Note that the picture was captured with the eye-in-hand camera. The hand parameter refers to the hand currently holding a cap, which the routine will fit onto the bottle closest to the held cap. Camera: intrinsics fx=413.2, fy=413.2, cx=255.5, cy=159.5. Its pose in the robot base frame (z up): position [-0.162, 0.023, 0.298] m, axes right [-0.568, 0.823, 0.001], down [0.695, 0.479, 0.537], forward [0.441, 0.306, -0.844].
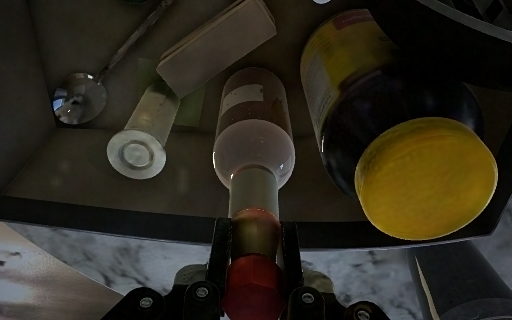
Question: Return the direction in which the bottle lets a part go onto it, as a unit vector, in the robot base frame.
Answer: [0.00, 0.00, -1.00]

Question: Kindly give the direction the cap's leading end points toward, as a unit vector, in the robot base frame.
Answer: [0.05, 0.04, -1.00]
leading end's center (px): (253, 277)
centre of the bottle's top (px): (253, 268)
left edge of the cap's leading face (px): (224, 277)
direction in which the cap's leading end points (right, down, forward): [0.01, -0.48, 0.88]
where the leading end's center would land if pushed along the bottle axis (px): (253, 268)
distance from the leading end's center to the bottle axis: 0 mm
